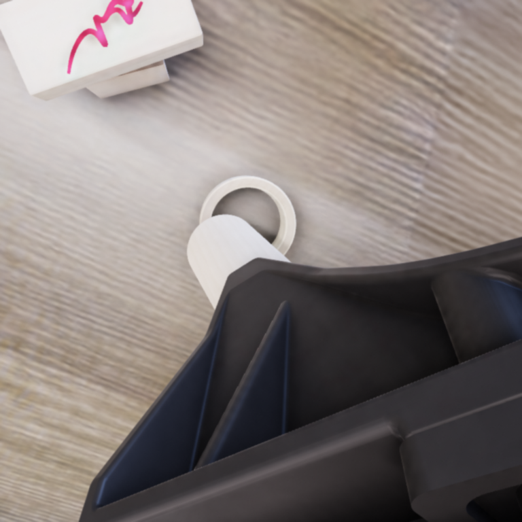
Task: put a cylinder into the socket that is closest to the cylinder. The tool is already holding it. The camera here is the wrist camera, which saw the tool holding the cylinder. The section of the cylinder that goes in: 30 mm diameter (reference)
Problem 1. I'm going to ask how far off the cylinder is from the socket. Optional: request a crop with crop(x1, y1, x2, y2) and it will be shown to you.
crop(100, 120, 350, 370)
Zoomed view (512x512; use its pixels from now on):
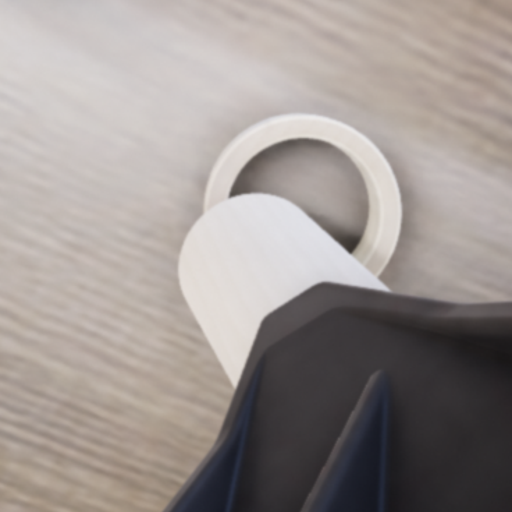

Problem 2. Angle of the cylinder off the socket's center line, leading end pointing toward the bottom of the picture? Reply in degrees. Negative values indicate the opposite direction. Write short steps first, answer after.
Leading end at [251, 265]
10 mm back along its center line: [264, 281]
If it were straight, that would be at [253, 274]
The difference has a component of 8.3 px toward the bottom of the picture
At about 5.09 px/mm, that's 8.3 / 5.09 = 1.6 mm
Its rear end leans asin(1.6 / 10) = 9° that way, so its leading end points toward the top of the picture
Answer: -9

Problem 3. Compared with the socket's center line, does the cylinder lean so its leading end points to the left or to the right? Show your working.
Leading end at [251, 265]
10 mm back along its center line: [264, 281]
If it were straight, that would be at [253, 274]
The difference has a component of 11.2 px to the right
At about 5.18 px/mm, that's 11.2 / 5.18 = 2.2 mm
Its rear end leans asin(2.2 / 10) = 13° that way, so its leading end points to the left
Answer: left

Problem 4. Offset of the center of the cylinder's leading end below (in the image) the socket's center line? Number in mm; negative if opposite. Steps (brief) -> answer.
Leading end at [251, 265], socket at [304, 215]
Gap along the axis ≈ 8.8 mm
Pushed straight in, it lands at [250, 257]
Its miss has a component of 41.1 px toward the bottom of the picture
Scale that way ≈ 4.68 px/mm
Offset = 41.1 / 4.68 = 8.8 mm
Answer: 8.8

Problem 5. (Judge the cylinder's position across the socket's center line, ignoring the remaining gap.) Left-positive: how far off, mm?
11.5 mm

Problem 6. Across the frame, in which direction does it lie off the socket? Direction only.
left

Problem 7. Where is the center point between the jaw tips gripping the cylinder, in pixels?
[366, 363]

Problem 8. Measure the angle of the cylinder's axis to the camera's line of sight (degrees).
24

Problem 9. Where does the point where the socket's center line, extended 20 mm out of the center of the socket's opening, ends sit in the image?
[313, 228]

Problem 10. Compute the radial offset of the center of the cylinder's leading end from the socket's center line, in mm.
14.5
